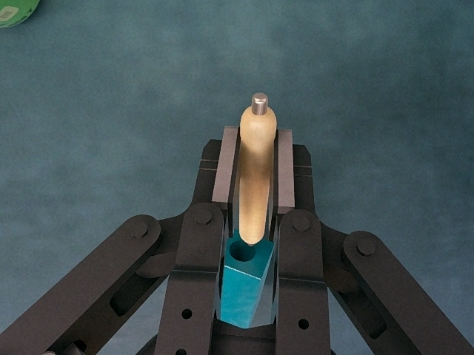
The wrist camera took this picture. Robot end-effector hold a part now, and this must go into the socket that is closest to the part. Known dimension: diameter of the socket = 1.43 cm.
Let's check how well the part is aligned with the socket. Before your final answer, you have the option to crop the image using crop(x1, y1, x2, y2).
crop(180, 170, 320, 310)
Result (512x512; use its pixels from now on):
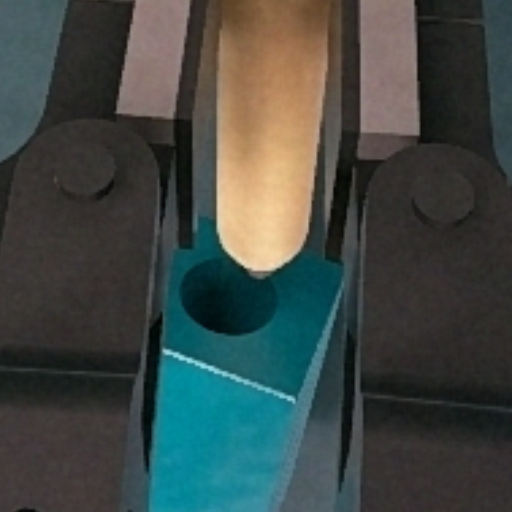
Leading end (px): (259, 269)
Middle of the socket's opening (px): (228, 295)
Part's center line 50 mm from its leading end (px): (272, 60)
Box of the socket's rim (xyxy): [179, 258, 278, 334]
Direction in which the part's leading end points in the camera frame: [0.00, 0.63, 0.78]
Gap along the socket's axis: 1.9 mm
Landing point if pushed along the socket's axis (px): (257, 277)
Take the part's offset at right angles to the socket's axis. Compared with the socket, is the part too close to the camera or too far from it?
Too far
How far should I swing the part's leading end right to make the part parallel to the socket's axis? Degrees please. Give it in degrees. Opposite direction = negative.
-4
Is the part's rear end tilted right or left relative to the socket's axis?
Left
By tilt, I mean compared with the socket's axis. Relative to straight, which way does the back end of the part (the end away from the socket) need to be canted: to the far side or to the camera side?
Far side
